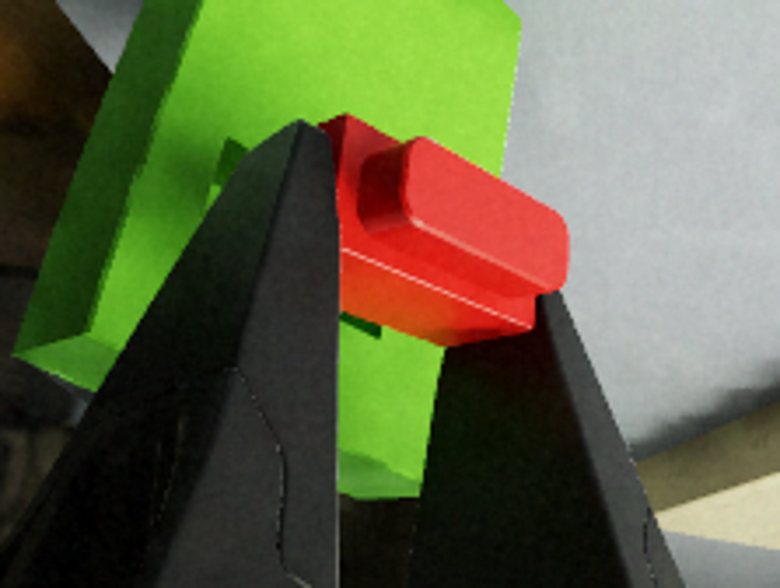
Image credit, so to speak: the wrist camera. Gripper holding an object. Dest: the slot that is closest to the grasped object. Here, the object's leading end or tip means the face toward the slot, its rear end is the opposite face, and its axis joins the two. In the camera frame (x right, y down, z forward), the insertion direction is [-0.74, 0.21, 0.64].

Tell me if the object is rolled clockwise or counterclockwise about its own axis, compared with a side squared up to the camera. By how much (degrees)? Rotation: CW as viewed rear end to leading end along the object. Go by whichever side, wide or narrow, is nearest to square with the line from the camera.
30° clockwise
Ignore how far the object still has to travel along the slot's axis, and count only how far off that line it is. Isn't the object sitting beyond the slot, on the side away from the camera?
No
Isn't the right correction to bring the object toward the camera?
No
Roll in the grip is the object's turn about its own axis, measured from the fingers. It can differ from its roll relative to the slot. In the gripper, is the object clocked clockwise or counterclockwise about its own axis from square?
counterclockwise
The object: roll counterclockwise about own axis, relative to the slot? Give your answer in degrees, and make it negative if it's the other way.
7
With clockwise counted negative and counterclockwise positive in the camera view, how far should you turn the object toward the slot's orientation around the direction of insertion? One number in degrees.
-7°
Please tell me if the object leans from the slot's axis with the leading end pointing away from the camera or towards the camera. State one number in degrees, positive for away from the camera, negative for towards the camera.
1
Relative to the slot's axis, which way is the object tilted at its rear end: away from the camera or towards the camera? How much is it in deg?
1° towards
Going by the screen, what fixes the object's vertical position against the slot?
Bring it higher
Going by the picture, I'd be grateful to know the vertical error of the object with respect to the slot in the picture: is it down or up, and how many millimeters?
Down, 3 mm
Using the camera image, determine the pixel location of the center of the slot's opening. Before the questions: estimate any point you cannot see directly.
(305, 242)
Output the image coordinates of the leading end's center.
(355, 255)
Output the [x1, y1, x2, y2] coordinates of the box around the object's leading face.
[235, 148, 452, 349]
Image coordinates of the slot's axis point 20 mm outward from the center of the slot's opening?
(407, 210)
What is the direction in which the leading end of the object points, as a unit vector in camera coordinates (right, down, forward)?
[-0.73, 0.20, 0.65]
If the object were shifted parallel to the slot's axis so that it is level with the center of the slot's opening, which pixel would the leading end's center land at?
(257, 283)
